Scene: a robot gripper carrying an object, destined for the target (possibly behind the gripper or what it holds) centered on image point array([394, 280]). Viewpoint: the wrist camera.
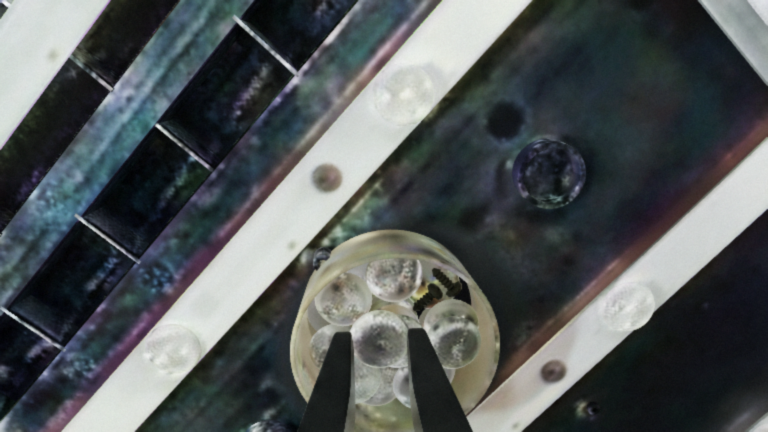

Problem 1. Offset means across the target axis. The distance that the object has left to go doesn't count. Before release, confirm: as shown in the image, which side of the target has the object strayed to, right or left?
Left
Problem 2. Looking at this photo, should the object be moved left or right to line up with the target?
It should be moved right.
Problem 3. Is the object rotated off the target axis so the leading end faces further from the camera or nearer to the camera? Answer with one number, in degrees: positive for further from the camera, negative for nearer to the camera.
+1
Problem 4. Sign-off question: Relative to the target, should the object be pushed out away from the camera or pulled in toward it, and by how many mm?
In toward the camera, 10.0 mm
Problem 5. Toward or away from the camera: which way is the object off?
Away from the camera
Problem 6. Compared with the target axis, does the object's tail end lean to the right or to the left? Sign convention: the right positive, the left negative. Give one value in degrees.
0
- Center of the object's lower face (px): [379, 337]
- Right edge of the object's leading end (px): [410, 333]
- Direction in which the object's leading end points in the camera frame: [-0.04, -0.28, 0.96]
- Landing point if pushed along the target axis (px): [378, 316]
